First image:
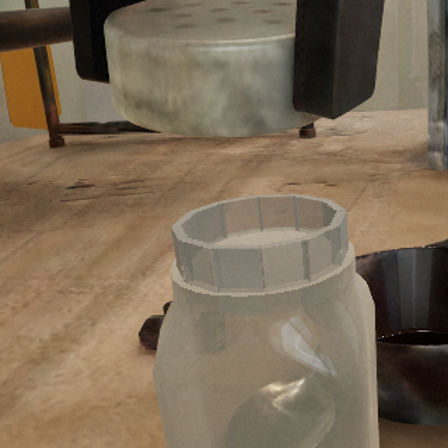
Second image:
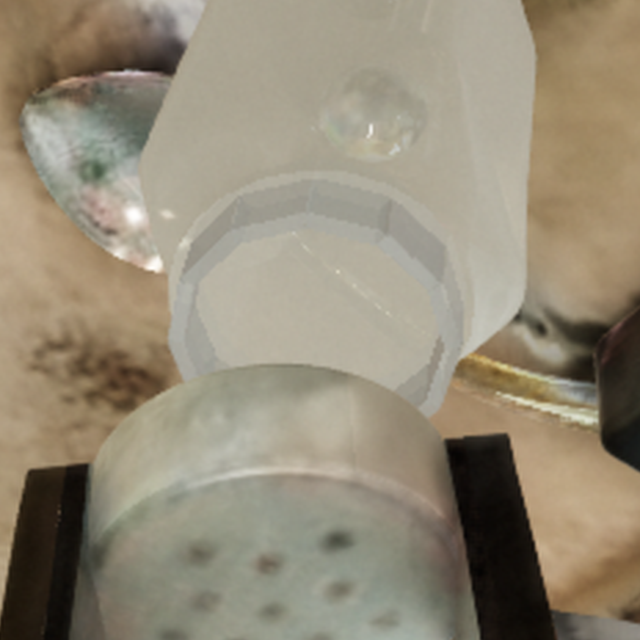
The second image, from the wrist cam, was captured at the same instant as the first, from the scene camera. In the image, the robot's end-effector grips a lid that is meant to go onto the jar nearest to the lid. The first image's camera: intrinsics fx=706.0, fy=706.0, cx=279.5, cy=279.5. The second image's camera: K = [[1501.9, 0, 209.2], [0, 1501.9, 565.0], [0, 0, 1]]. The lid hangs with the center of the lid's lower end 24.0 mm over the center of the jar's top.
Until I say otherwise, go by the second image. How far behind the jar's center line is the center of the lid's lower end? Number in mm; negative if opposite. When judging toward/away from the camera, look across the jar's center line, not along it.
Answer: 4.5
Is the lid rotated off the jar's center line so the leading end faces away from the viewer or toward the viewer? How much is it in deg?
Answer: Toward, 4°
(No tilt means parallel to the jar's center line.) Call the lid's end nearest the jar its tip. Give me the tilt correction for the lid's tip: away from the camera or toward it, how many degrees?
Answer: Away from the camera, 4°
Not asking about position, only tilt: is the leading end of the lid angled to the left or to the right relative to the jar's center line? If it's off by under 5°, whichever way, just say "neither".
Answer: Left
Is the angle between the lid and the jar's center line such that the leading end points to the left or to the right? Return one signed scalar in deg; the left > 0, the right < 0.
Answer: 10
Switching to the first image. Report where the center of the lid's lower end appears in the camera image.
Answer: [225, 101]
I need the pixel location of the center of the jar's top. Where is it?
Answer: [258, 218]
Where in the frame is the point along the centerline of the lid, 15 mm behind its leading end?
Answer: [222, 16]
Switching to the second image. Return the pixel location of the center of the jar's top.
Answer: [311, 345]
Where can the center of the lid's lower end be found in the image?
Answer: [270, 498]
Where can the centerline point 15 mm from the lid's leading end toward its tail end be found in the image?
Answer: [274, 600]
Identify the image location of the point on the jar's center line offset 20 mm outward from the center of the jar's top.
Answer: [291, 447]
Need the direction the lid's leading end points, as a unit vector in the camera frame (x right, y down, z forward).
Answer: [0.00, -0.74, 0.68]
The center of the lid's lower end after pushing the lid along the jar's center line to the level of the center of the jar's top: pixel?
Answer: [296, 373]
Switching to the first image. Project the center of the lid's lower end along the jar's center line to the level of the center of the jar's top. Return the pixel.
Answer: [239, 223]
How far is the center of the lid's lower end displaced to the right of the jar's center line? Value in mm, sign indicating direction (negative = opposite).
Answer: -3.9
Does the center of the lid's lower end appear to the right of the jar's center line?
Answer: No
